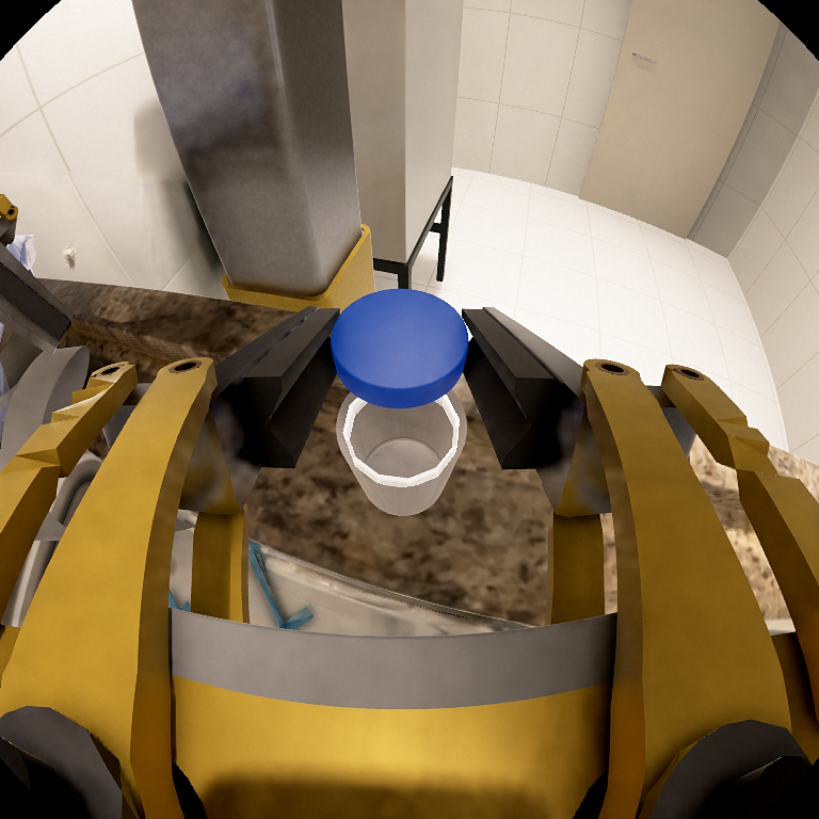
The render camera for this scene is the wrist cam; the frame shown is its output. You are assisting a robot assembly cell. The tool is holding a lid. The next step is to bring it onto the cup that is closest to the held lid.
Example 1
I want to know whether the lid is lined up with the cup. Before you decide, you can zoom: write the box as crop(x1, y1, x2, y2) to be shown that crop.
crop(280, 200, 580, 500)
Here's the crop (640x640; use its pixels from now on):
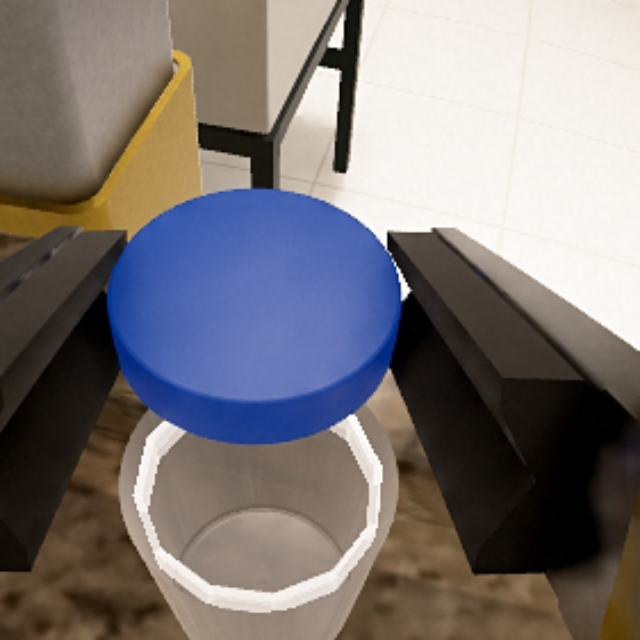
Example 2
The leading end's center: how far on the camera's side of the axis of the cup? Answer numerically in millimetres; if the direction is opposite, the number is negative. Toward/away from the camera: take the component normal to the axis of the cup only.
-23.7
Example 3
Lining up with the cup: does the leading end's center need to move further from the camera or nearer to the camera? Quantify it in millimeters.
nearer, 23.7 mm
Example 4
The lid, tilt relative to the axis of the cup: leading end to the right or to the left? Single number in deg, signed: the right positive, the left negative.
-1
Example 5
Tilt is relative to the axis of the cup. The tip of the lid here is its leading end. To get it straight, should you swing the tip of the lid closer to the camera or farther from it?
farther
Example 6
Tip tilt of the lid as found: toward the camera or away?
As found, the tip is tilted 3° toward the camera.
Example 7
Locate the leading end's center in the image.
(254, 324)
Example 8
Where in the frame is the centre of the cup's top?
(258, 480)
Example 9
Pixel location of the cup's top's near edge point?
(262, 601)
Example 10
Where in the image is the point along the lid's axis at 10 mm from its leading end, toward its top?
(254, 282)
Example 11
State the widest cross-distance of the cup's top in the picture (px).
247 px
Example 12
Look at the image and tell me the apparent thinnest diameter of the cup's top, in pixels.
221 px
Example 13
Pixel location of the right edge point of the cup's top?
(382, 476)
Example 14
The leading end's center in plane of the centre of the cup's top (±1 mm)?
no
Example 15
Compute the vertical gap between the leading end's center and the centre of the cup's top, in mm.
9.1 mm
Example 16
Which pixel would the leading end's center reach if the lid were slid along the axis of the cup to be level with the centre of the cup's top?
(255, 356)
